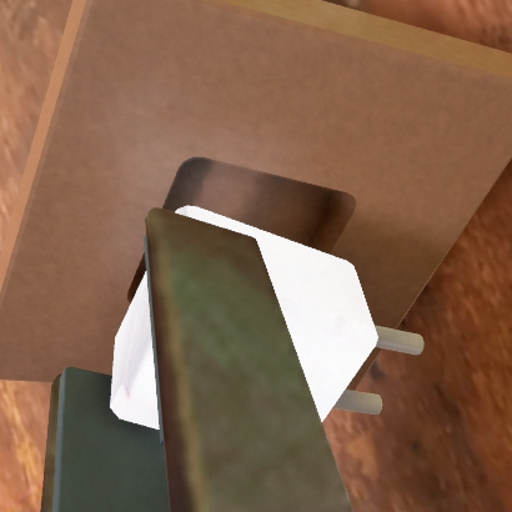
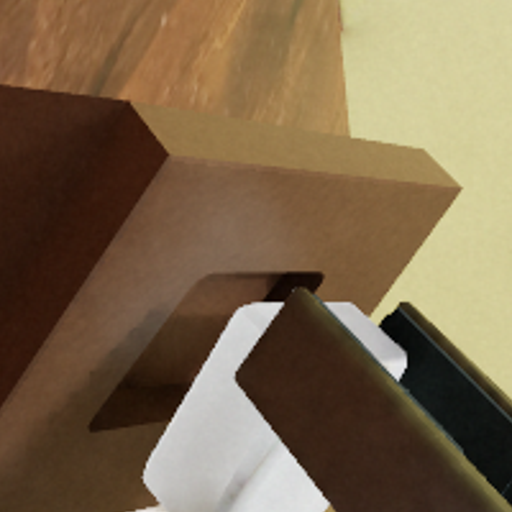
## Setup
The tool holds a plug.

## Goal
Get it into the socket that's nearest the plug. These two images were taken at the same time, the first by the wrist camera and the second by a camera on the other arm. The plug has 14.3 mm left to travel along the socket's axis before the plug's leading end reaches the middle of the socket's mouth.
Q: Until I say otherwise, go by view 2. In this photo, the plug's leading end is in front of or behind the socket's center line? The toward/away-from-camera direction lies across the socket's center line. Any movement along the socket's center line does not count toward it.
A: In front

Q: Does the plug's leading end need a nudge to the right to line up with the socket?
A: No

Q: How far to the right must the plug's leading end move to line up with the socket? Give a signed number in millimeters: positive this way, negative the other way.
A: -2.5

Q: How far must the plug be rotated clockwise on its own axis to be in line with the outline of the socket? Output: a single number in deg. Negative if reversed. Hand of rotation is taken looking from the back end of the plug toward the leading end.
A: -2.2

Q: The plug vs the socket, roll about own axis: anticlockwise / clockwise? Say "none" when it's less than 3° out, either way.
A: none

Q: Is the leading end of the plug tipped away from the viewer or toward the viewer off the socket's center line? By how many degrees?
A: Away, 4.0°

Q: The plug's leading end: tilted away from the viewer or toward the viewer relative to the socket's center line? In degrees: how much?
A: Away, 4.0°
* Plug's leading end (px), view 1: [232, 302]
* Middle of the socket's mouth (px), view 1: [241, 251]
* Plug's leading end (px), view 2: [250, 381]
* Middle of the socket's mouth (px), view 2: [213, 348]
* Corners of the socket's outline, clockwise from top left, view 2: [193, 272], [328, 272], [229, 411], [82, 434]
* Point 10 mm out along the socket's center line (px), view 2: [236, 381]
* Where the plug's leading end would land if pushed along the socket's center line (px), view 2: [216, 333]
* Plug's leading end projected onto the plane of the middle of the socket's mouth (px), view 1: [219, 256]

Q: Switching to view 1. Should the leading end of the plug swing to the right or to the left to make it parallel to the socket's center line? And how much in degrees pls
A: Left, 6.9°
